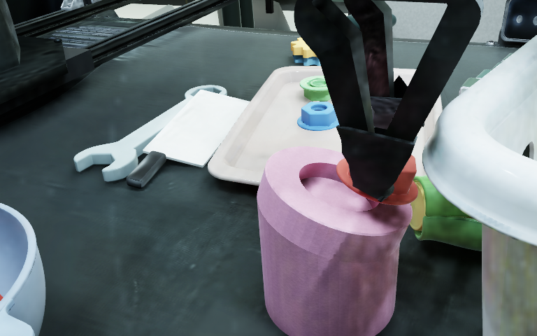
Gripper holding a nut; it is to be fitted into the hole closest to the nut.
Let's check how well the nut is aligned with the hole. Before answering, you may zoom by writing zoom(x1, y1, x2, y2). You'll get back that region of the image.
zoom(230, 50, 500, 320)
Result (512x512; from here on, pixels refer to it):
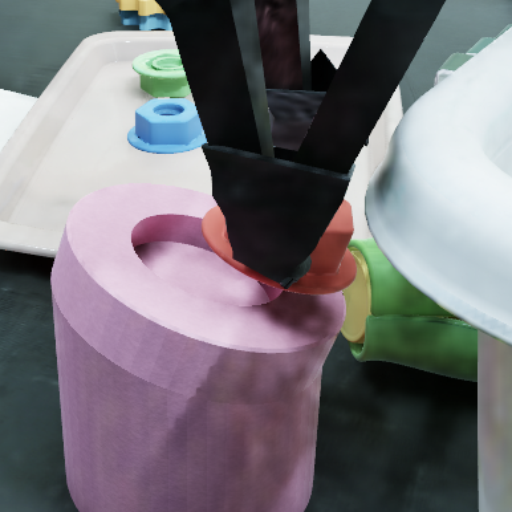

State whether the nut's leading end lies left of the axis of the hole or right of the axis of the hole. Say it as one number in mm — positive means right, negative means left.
13.3

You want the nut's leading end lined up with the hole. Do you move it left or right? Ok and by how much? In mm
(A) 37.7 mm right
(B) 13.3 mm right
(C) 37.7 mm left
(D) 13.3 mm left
D

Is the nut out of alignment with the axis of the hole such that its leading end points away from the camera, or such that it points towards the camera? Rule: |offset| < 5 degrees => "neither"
neither

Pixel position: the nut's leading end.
(277, 249)

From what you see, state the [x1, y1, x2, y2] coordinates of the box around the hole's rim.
[130, 214, 283, 305]

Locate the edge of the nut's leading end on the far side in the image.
(288, 218)

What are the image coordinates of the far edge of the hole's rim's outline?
(222, 225)

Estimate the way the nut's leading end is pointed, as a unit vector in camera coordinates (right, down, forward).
[-0.23, 0.85, 0.48]

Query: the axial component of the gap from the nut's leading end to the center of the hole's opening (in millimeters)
8.2 mm

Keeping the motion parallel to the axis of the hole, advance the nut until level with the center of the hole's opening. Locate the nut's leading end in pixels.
(263, 280)
